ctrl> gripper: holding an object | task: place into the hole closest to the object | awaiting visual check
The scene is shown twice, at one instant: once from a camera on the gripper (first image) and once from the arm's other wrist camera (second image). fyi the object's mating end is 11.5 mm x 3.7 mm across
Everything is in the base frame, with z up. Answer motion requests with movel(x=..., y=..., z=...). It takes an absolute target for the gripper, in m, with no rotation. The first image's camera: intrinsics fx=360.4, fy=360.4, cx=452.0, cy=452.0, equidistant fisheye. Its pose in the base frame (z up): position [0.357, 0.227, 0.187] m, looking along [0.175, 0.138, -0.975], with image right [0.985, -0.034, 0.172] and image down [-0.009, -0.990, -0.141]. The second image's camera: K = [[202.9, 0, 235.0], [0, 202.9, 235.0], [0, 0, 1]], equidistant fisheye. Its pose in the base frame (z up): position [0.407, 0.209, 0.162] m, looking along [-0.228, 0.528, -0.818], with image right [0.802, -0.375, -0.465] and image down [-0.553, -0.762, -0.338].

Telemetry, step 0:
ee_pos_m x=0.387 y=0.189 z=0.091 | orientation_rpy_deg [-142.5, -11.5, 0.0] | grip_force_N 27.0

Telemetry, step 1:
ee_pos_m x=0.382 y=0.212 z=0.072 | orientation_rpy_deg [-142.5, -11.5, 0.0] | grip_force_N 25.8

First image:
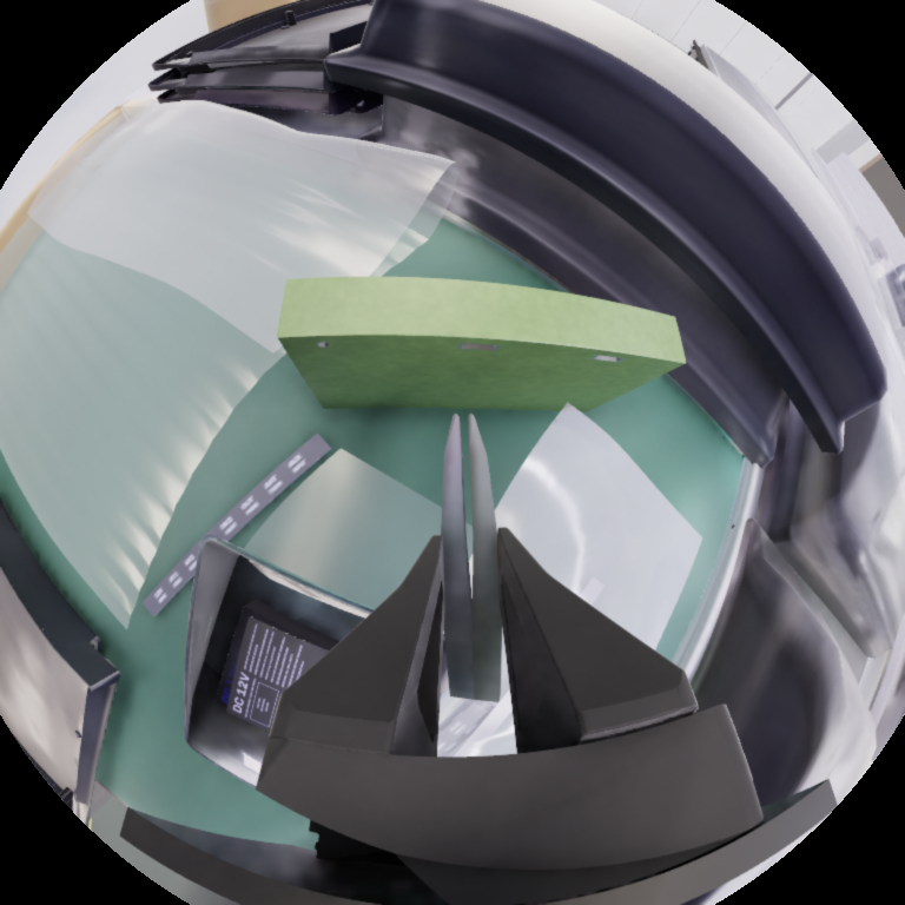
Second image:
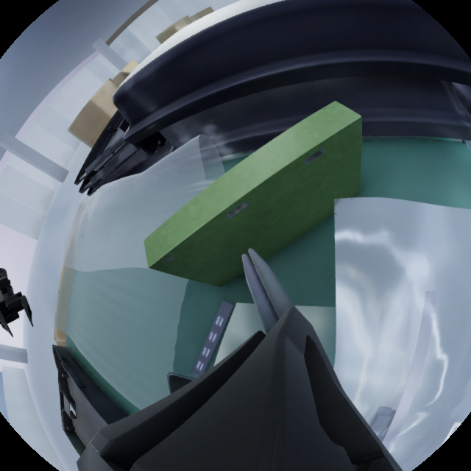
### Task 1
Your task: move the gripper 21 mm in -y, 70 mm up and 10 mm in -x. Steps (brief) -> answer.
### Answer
Now at x=0.382 y=0.212 z=0.072
Move by x=-0.010 y=-0.021 z=0.070
x: 0.382 - 0.010 = 0.372
y: 0.212 - 0.021 = 0.191
z: 0.072 + 0.070 = 0.142
So: movel(x=0.372, y=0.191, z=0.142)
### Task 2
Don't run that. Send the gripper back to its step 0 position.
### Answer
movel(x=0.387, y=0.189, z=0.091)
